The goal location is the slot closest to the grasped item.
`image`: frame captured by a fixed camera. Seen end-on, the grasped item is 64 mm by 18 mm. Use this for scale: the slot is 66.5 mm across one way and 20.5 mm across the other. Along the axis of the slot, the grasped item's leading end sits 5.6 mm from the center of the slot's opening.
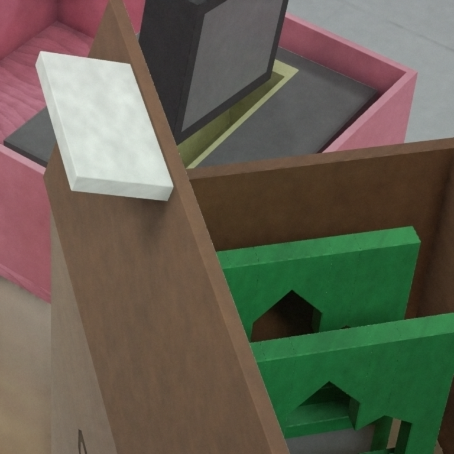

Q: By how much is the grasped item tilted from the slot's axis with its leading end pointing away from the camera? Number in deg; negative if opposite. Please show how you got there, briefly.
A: Leading end at (199, 102)
30 mm back along its center line: (216, 22)
If it were straight, that would be at (205, 28)
The difference has a component of 7.2 px away from the camera
At about 1.86 px/mm, that's 7.2 / 1.86 = 3.9 mm
Its top leans asin(3.9 / 30) = 7° that way, so its leading end points toward the camera
Answer: -7
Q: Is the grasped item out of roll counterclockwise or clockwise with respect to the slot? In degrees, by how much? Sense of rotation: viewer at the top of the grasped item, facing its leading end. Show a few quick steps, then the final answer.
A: Across its leading end, its midline runs from (176, 91) to (222, 113)
Matched to the slot, that would run from (177, 91) to (222, 113)
So it's rolled about 1° counterclockwise
Answer: counterclockwise, 1 degree
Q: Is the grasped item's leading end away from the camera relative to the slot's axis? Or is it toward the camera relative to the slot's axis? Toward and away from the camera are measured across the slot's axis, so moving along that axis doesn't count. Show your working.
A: Leading end at (199, 102), slot at (206, 112)
Gap along the axis ≈ 5.6 mm
Pushed straight in, it lands at (198, 116)
Its miss has a component of 3.7 px toward the camera
Scale that way ≈ 1.9 px/mm
Offset = 3.7 / 1.9 = 1.9 mm
Answer: toward
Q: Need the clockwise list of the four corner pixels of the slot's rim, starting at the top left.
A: (123, 151), (235, 54), (285, 76), (175, 177)
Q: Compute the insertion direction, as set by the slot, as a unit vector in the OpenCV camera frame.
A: [-0.07, 0.73, 0.68]
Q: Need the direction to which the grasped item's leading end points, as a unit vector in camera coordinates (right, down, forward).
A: [-0.18, 0.80, 0.57]
